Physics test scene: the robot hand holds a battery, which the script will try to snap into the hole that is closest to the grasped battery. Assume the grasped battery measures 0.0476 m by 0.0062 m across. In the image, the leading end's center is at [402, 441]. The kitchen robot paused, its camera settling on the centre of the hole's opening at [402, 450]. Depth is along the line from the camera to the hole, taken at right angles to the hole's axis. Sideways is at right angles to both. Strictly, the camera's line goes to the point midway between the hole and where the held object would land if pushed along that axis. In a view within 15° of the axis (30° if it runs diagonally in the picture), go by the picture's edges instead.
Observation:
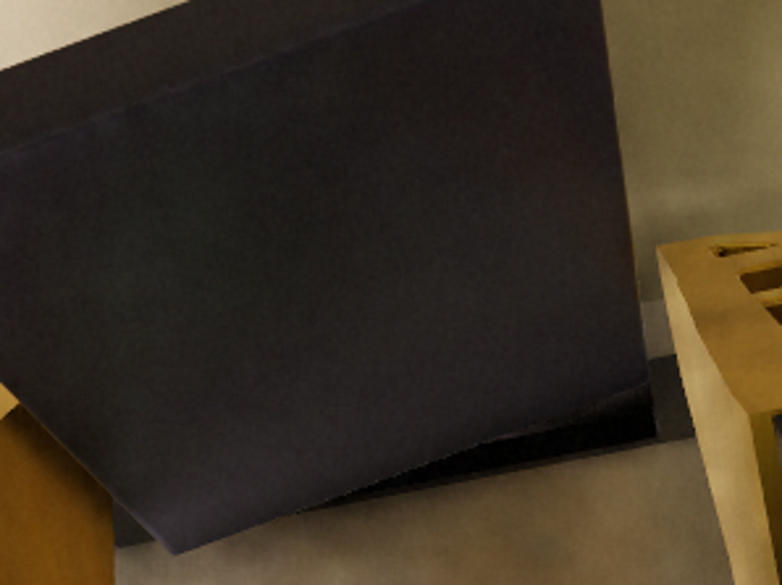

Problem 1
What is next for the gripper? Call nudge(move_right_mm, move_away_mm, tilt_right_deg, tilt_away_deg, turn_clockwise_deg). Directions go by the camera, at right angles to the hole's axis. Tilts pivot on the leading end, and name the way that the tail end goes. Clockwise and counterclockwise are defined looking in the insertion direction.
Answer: nudge(-0.4, 0.4, -1, 0, 10)

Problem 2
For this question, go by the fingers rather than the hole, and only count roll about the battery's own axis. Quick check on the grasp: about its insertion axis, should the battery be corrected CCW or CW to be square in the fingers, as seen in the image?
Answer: CW

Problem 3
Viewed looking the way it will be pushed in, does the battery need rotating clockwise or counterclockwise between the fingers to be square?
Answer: clockwise

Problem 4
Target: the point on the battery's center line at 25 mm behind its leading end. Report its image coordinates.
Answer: [351, 338]

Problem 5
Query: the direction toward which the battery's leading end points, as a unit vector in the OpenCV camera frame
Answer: [0.19, 0.51, 0.84]

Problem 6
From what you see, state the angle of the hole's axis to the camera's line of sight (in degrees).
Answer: 21

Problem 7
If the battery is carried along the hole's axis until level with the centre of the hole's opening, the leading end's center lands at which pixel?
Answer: [408, 451]

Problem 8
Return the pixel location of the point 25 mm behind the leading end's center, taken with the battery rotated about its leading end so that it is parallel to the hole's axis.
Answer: [348, 339]

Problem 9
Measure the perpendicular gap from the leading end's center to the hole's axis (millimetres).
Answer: 1
